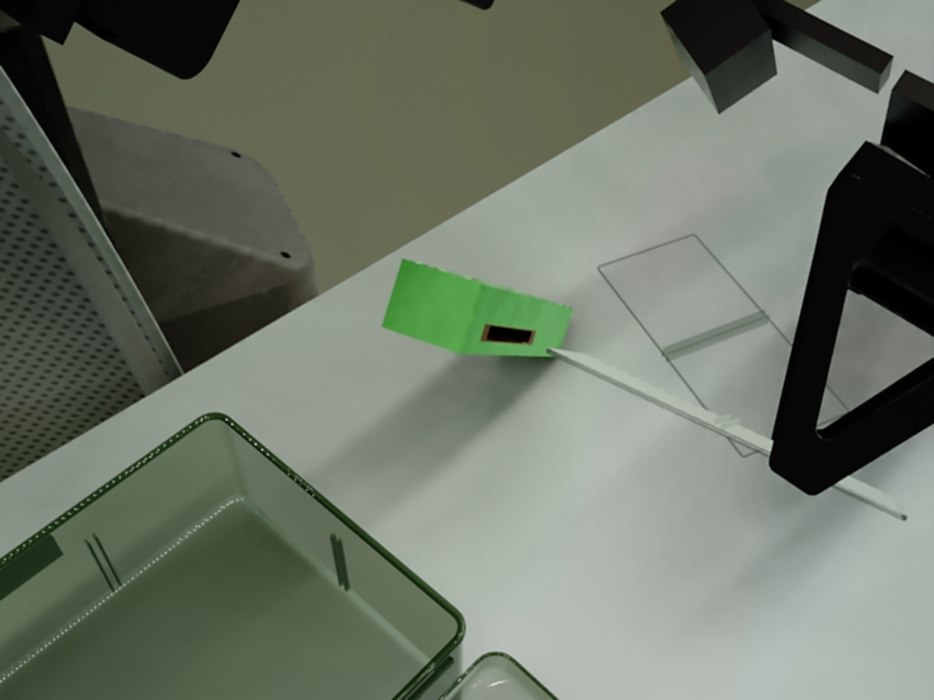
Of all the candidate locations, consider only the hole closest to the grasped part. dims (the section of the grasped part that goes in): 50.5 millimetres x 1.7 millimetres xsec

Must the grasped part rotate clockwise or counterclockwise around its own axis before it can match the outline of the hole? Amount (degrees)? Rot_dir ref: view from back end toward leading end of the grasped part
0.5° counterclockwise

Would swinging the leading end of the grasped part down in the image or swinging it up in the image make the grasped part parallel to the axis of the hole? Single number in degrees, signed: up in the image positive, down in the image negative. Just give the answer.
-6.5

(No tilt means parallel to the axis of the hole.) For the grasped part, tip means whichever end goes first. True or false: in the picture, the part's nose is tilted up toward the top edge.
True

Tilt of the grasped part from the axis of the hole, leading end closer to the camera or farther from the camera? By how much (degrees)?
2.7° farther

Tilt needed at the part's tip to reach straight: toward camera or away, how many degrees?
Toward, 2.7°
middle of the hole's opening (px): [510, 335]
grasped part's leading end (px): [566, 352]
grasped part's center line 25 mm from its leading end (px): [637, 386]
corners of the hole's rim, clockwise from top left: [490, 326], [532, 331], [528, 343], [486, 340]
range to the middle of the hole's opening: 32.8 cm
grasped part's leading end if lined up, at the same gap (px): [566, 353]
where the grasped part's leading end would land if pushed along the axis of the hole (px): [510, 334]
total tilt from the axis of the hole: 7.1°
